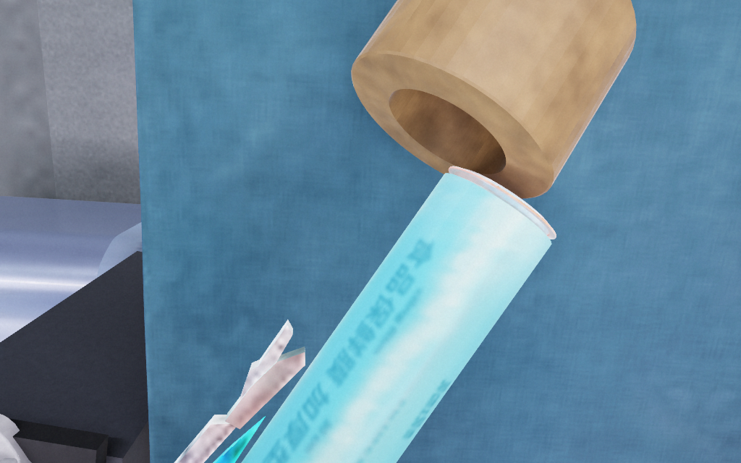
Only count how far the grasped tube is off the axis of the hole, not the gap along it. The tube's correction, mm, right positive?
-27.7 mm
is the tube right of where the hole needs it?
yes
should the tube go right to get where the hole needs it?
no
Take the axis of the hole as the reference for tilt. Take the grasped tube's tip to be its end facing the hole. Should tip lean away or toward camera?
away
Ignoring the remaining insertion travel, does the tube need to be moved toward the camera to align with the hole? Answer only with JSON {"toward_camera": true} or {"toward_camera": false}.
{"toward_camera": true}
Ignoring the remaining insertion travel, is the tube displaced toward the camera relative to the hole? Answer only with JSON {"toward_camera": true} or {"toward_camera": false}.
{"toward_camera": false}
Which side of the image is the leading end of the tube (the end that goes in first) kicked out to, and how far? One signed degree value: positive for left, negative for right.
-2.9°
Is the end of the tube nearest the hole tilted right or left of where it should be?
right
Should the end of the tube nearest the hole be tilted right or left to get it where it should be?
left
